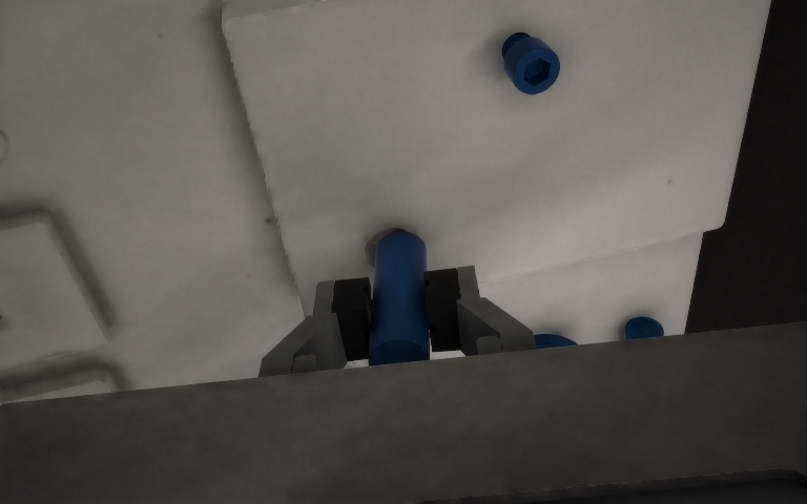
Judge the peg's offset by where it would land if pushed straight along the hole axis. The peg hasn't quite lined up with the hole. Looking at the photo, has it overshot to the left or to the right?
It has overshot to the right.
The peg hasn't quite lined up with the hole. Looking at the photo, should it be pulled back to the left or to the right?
It should be pulled back to the left.
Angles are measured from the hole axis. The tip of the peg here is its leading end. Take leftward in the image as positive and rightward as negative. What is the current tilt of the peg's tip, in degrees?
-11.3°
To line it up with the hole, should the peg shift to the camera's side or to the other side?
the other side
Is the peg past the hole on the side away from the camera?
No
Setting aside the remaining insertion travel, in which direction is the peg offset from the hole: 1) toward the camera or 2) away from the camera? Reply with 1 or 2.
1
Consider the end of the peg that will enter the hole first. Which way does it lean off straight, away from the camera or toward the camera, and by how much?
Away from the camera, 5.7°
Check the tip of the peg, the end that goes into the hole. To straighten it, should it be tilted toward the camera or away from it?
Toward the camera
